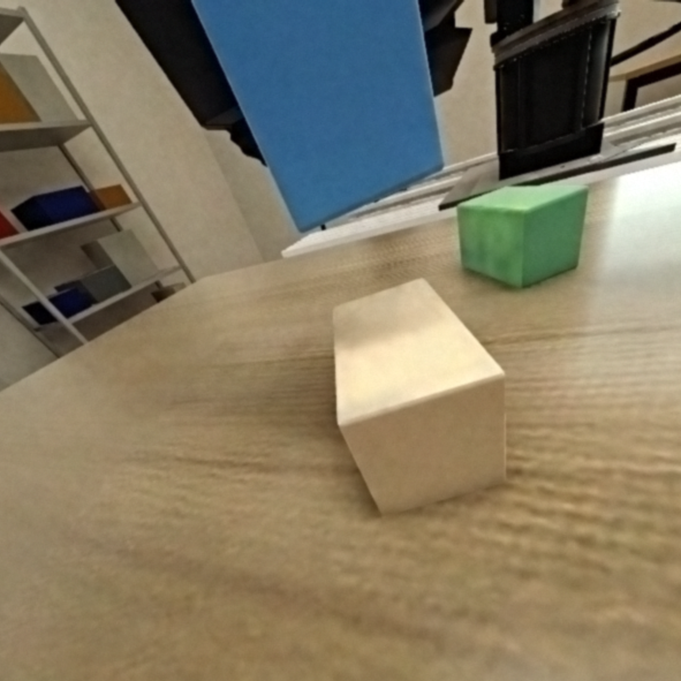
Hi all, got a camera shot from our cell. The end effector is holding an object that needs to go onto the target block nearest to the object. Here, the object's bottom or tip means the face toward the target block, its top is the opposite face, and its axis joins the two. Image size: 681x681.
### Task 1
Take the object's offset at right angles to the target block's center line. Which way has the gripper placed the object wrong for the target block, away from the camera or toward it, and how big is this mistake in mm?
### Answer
Away from the camera, 21.7 mm.

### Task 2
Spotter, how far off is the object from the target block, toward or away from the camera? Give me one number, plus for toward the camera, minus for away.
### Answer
-21.7 mm

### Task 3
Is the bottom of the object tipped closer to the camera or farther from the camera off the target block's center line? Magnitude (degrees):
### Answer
0.1° farther

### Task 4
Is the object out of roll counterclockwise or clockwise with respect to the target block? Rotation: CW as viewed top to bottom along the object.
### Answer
Clockwise

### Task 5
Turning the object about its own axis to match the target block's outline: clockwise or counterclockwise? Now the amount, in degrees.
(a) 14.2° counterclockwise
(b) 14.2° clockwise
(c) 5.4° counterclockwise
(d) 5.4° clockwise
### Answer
c

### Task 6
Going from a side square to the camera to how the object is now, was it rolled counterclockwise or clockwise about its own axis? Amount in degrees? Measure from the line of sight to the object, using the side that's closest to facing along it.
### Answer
1.5° clockwise

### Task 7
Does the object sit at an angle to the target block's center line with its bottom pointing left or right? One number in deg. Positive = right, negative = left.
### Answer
4.6

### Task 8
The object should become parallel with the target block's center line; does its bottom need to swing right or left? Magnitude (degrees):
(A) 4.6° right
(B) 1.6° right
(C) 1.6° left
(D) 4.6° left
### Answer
D

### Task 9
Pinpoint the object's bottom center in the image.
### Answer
(365, 190)

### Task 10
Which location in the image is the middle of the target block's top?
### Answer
(392, 328)

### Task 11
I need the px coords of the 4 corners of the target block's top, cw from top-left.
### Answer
(331, 306), (424, 275), (509, 371), (334, 423)

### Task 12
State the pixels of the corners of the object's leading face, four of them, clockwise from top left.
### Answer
(323, 201), (409, 160), (447, 169), (290, 239)

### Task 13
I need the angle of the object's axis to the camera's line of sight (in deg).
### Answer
86.2

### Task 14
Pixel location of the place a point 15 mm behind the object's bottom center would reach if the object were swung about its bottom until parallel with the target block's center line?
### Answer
(343, 99)

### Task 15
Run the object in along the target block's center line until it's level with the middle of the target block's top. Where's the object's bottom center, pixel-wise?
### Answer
(390, 296)
